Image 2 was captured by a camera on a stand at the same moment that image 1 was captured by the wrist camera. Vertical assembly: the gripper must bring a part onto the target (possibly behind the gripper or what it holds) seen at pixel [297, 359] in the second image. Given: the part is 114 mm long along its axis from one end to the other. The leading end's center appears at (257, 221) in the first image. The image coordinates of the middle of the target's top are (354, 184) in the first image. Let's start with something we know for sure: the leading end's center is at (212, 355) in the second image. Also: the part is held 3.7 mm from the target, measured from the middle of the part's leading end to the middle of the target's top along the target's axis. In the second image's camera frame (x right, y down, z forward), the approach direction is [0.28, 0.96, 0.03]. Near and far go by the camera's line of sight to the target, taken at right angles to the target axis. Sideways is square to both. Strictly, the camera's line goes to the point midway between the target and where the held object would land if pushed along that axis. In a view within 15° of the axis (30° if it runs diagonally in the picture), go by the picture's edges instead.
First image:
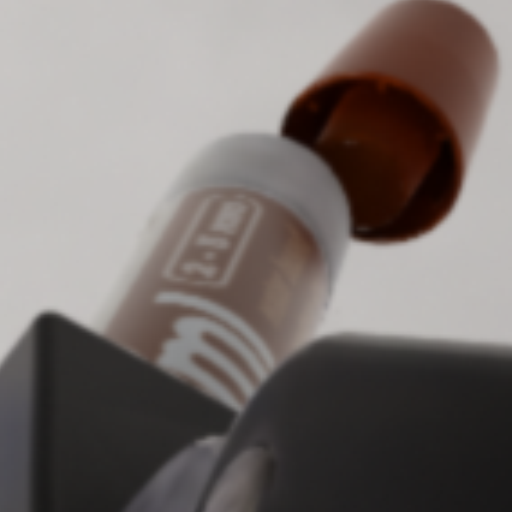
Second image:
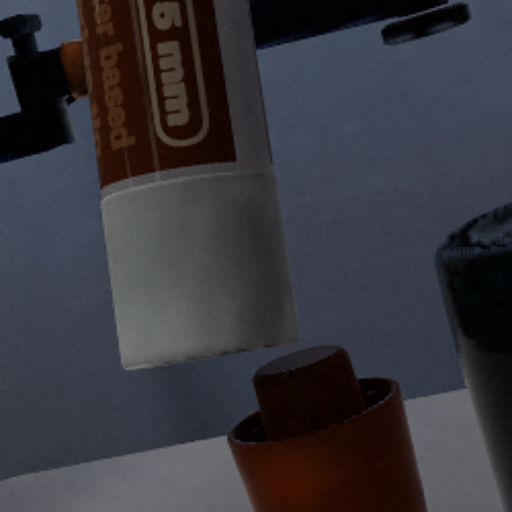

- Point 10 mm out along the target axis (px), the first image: (323, 235)
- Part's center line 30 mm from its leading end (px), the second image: (170, 56)
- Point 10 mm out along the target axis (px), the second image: (269, 264)
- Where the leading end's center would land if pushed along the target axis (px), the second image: (223, 391)
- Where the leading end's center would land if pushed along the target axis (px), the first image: (269, 203)
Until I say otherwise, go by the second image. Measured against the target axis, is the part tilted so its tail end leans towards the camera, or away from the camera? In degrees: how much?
Away, 12°
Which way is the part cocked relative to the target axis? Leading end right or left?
Left
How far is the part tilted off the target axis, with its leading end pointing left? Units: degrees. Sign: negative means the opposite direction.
8
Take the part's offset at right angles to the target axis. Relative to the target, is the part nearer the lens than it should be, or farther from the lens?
Nearer
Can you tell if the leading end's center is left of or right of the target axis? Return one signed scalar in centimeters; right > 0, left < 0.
-0.79
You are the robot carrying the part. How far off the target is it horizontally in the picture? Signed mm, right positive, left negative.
-7.9 mm
